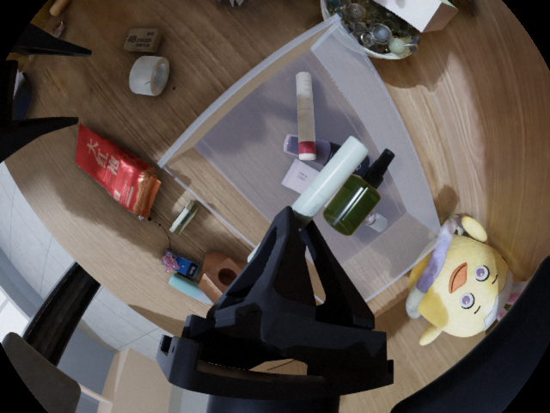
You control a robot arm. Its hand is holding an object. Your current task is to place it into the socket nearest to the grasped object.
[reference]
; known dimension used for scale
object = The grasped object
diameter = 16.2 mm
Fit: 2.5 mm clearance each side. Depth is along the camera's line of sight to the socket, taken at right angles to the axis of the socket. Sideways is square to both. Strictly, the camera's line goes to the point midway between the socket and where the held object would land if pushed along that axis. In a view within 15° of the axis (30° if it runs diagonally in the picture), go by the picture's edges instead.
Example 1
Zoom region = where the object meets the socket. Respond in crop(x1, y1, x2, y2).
crop(190, 240, 290, 340)
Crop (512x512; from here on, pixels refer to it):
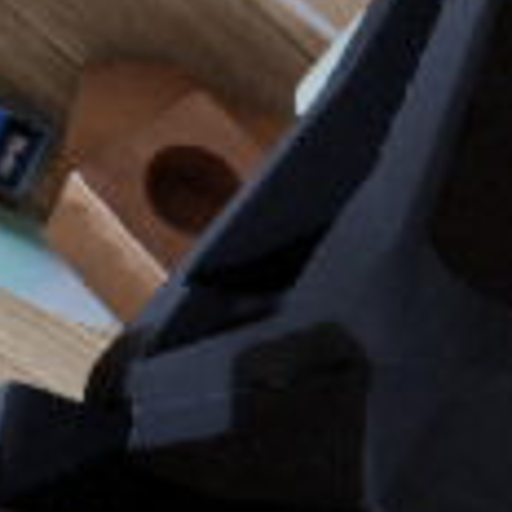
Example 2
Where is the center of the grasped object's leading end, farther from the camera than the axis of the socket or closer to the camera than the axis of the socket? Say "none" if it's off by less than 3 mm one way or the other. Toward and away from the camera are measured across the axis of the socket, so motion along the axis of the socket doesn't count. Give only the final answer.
closer
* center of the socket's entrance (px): [195, 190]
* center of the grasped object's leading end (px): [341, 119]
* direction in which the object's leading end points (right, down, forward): [-0.56, 0.71, 0.42]
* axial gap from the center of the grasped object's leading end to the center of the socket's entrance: 60.5 mm
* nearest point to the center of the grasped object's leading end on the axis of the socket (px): [319, 8]
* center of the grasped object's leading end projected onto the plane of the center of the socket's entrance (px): [206, 286]
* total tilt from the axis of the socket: 8°
